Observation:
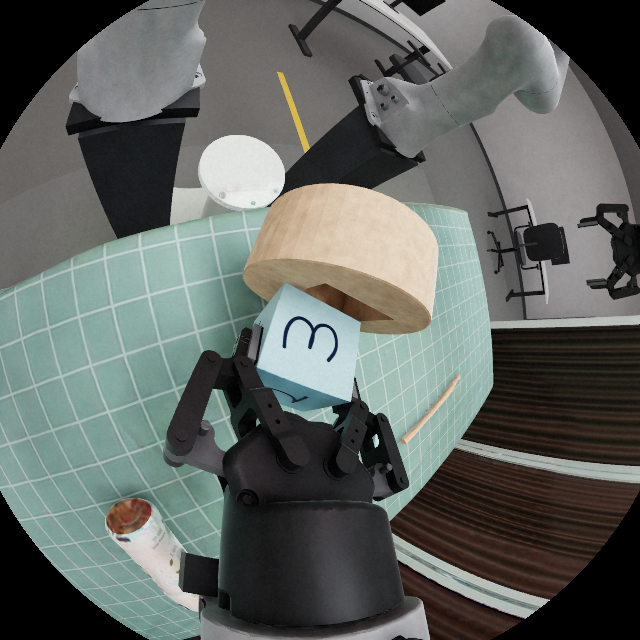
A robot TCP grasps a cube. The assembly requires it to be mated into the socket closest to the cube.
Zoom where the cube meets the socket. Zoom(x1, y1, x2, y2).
zoom(190, 210, 420, 440)
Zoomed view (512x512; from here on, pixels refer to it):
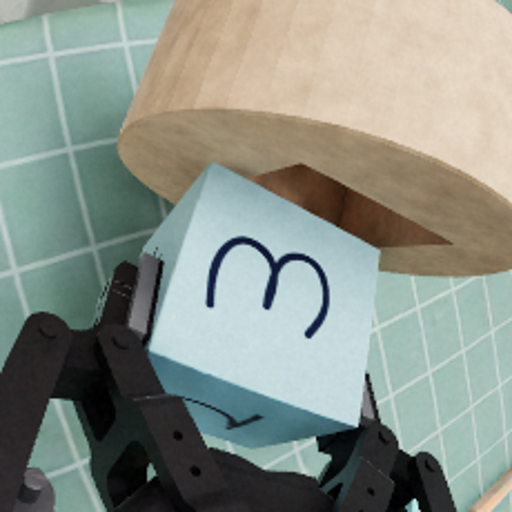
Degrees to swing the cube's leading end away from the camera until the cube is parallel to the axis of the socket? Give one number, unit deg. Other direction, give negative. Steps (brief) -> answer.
If it were straight, the cube would be seen about 79° from end-on
It's seen about 58° from end-on
Its back end leans 79 - 58 = 21° toward the camera, so its leading end points away from the camera
=> -21
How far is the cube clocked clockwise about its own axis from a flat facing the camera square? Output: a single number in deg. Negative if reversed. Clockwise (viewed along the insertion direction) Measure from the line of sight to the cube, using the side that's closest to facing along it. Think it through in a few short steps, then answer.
Across its leading end, its midline runs from [172, 208] to [326, 283]
Square to the camera, that would run from [166, 225] to [339, 269]
So it's rolled about 21° clockwise
=> 21
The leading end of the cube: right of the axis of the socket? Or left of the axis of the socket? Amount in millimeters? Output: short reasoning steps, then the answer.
Leading end at [253, 247], socket at [321, 216]
Gap along the axis ≈ 15.4 mm
Pushed straight in, it lands at [263, 210]
Its miss has a component of 57.0 px left
Scale that way ≈ 2.65 px/mm
Offset = 57.0 / 2.65 = 21.5 mm
=> Left, 21.5 mm
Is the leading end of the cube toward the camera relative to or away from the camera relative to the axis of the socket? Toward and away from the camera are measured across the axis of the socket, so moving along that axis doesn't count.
Away
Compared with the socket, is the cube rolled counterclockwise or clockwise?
Counterclockwise
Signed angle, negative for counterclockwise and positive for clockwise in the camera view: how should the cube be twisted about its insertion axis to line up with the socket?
8°
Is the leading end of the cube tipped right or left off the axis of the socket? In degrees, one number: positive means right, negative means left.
-2
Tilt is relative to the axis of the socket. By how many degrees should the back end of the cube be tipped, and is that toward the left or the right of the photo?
2°, toward the left.
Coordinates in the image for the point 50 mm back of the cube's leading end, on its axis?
[222, 368]
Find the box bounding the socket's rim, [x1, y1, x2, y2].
[198, 162, 454, 249]
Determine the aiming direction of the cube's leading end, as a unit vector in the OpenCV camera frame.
[0.18, -0.82, 0.55]
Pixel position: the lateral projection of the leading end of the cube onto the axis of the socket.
[310, 256]
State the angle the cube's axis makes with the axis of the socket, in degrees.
21°
